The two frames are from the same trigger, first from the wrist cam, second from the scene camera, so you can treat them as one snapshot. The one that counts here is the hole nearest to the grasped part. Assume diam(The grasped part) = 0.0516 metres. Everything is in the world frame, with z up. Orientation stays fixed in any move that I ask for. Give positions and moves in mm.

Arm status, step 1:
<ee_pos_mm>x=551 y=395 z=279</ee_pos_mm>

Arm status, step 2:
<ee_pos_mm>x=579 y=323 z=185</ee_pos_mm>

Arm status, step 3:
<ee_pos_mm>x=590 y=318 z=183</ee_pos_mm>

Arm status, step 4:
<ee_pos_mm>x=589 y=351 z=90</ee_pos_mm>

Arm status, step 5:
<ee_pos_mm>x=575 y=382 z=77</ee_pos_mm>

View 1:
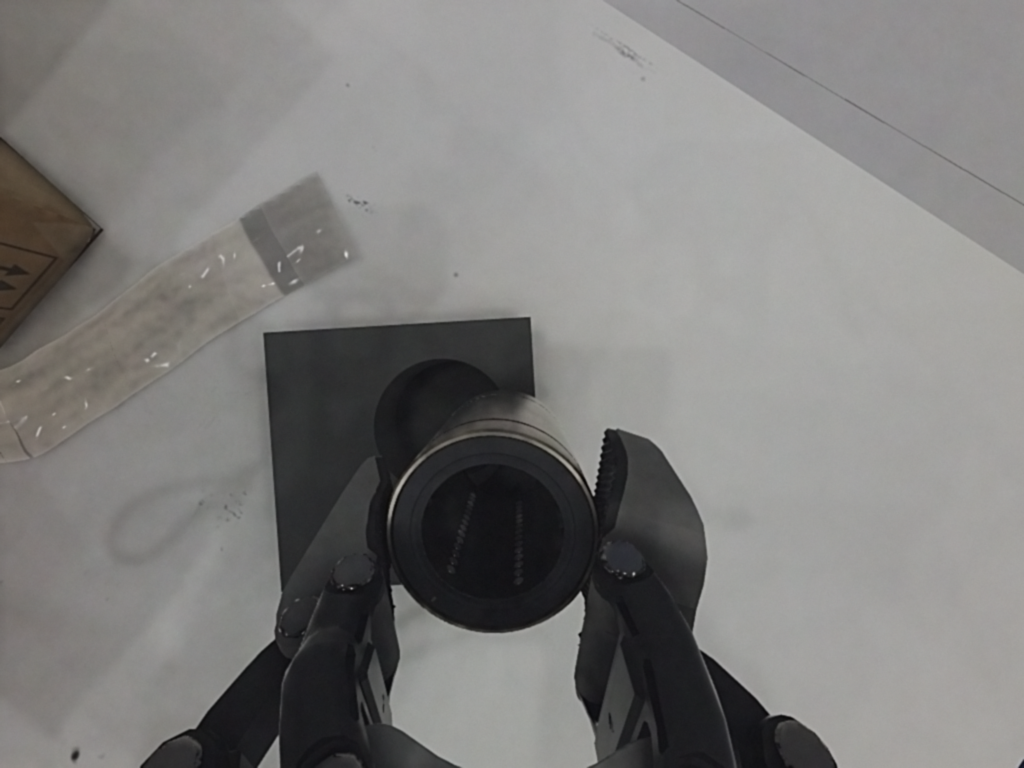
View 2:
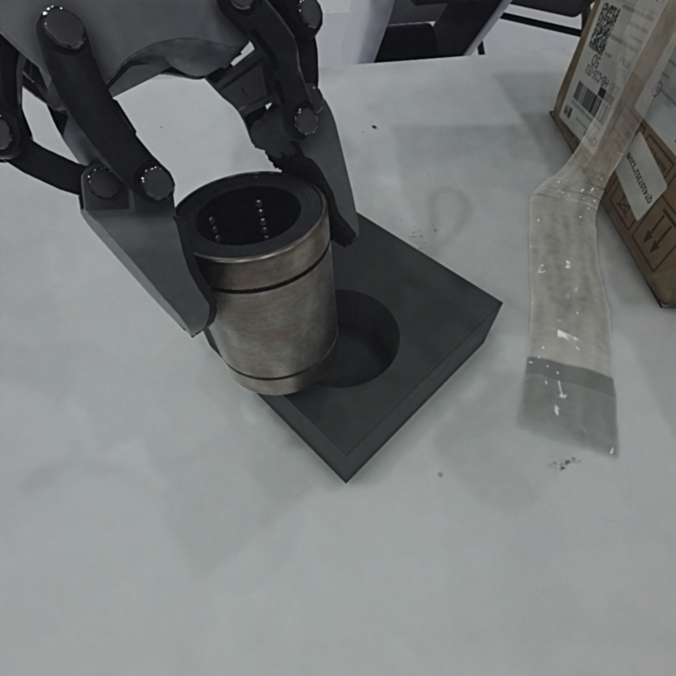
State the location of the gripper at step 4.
x=589 y=351 z=90
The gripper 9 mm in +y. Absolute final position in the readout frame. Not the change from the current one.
x=575 y=391 z=77
